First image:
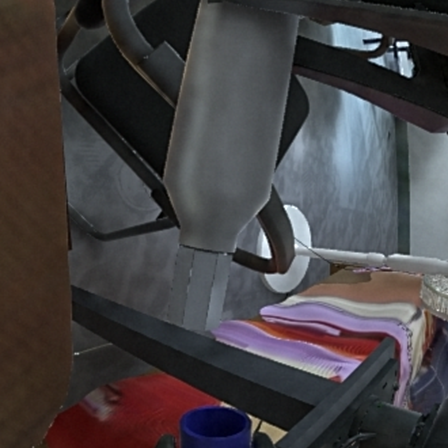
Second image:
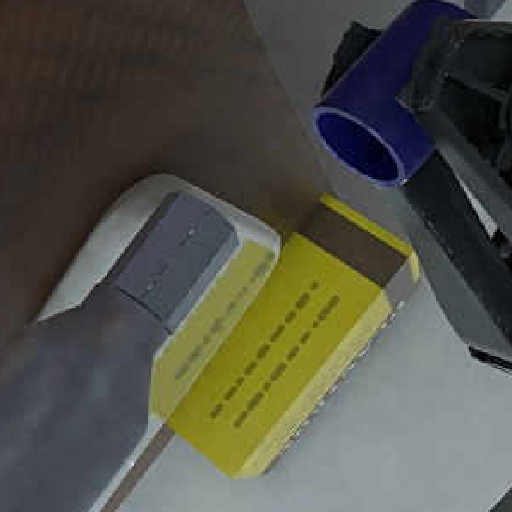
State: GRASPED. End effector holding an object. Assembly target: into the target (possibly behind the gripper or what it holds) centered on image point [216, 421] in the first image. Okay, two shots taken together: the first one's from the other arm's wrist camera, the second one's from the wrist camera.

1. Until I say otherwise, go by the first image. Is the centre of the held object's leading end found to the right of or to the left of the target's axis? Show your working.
Leading end at x=192, y=321, target at x=216, y=421
Gap along the axis ≈ 23.5 mm
Pushed straight in, it lands at x=193, y=406
Its miss has a component of 22.9 px left
Scale that way ≈ 3.92 px/mm
Offset = 22.9 / 3.92 = 5.8 mm
So: left

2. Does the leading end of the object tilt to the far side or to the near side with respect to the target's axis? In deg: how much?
far side, 3°

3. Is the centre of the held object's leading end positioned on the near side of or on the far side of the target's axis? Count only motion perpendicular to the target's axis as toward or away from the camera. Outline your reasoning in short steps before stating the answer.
The first image: leading end at x=192, y=321, target at x=216, y=421
The second image: leading end at x=203, y=218, target at x=356, y=147
Let g be the gap along the axis, d the offset away from the first image's camera, and s the offset to the right in the first image
s ≈ -5.8 mm
In the first image it looks 24.6 mm out along the axis: 0.88 g + 0.48 d + 0.02 s = 24.6
In the second image it looks -10.1 mm across the axis (right is positive): -0.9 d + 0.43 s = -10.1
Solving: g = 23.5 mm, d = 8.5 mm
So: far side
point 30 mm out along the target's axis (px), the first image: x=217, y=302
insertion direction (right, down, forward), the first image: [-0.02, 0.99, 0.12]
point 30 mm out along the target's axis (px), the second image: x=225, y=290
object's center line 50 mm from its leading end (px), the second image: x=11, y=475
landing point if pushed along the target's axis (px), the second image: x=303, y=109

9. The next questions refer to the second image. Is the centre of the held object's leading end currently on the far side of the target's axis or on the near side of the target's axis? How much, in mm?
far side, 2.0 mm

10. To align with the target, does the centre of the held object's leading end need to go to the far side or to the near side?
near side
